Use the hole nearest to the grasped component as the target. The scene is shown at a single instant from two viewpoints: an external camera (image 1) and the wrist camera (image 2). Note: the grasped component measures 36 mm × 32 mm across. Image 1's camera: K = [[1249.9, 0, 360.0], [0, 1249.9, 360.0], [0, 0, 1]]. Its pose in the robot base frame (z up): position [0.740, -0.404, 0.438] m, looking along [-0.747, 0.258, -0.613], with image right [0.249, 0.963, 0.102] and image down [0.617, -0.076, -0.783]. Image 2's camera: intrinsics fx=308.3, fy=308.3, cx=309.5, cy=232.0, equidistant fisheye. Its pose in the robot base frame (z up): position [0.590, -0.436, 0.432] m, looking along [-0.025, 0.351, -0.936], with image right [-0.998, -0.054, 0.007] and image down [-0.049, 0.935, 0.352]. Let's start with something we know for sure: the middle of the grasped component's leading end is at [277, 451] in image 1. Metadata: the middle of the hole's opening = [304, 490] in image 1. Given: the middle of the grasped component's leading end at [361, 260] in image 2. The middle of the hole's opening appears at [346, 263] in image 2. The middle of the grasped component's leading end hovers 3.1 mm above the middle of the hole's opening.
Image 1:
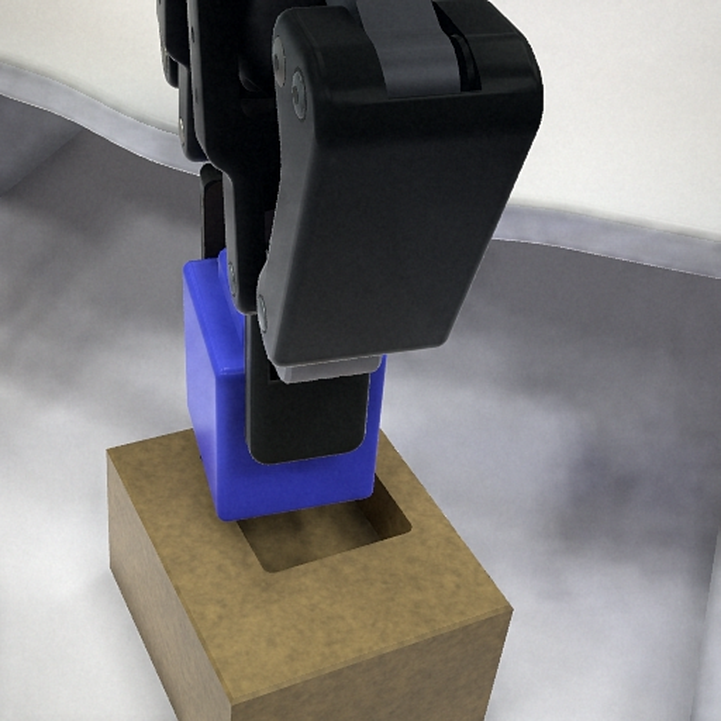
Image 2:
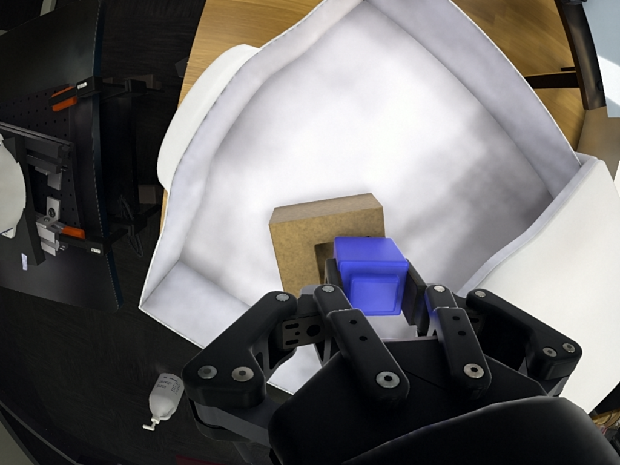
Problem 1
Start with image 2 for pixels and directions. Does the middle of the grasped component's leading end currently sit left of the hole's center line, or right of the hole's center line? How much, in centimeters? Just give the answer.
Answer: right, 1.00 cm
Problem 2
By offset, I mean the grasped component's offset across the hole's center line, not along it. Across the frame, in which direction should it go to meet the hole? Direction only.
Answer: left
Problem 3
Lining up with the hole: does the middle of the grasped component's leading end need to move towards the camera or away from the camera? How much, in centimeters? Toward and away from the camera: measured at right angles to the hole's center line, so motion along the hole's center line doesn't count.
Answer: away, 0.03 cm
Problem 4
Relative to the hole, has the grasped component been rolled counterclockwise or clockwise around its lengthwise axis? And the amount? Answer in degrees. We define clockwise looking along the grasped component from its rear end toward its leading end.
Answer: clockwise, 10 degrees
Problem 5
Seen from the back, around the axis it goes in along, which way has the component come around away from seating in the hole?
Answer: Clockwise
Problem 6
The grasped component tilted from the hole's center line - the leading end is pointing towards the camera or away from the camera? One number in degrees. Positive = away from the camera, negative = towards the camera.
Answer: +3
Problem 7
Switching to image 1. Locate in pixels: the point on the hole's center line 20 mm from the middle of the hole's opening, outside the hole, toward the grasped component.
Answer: [311, 417]
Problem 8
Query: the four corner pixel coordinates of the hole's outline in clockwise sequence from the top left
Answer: [197, 452], [336, 418], [415, 530], [266, 575]
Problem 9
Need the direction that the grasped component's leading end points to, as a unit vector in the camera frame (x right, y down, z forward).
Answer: [-0.07, 0.76, 0.65]
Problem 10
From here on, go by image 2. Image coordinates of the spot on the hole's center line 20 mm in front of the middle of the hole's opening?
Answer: [349, 279]
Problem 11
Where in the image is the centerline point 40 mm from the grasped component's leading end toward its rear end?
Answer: [372, 291]
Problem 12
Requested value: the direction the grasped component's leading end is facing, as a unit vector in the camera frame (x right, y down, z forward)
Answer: [0.02, -0.31, 0.95]
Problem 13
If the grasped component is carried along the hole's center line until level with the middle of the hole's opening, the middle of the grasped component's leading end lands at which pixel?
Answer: [360, 258]
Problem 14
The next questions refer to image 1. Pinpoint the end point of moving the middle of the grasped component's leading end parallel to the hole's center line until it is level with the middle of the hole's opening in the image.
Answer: [276, 462]
